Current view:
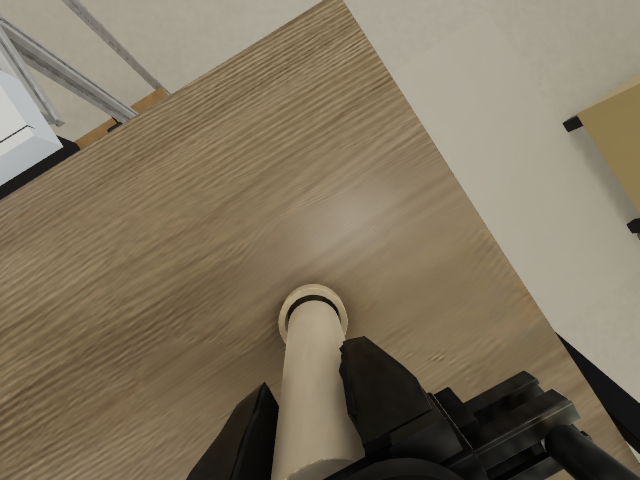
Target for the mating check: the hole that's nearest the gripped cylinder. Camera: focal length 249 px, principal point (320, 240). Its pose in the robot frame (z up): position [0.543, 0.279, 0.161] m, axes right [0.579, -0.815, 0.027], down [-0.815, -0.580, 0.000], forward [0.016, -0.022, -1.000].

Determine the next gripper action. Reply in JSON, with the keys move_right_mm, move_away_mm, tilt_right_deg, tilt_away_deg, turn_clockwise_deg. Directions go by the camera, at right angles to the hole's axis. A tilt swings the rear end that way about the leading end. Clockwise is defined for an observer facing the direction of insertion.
{"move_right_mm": -0.5, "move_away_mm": 0.1, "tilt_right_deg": -2, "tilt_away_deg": -7, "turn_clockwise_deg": 0}
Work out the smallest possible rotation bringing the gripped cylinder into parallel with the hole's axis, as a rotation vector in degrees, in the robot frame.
[-6, 4, 0]
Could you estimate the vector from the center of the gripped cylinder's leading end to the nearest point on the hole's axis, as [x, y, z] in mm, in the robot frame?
[-0.4, 0.4, 0.0]
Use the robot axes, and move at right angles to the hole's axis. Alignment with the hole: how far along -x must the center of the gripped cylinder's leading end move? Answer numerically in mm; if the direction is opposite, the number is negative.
0
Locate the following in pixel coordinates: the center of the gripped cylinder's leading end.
(314, 324)
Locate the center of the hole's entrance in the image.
(313, 322)
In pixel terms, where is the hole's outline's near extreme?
(312, 294)
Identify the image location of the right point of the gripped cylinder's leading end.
(339, 323)
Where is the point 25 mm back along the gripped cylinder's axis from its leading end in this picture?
(316, 348)
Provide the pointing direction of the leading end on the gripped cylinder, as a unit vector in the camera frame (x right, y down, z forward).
[-0.07, -0.13, 0.99]
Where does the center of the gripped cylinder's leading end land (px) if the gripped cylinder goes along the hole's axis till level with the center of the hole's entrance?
(313, 322)
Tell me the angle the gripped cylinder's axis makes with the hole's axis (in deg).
8
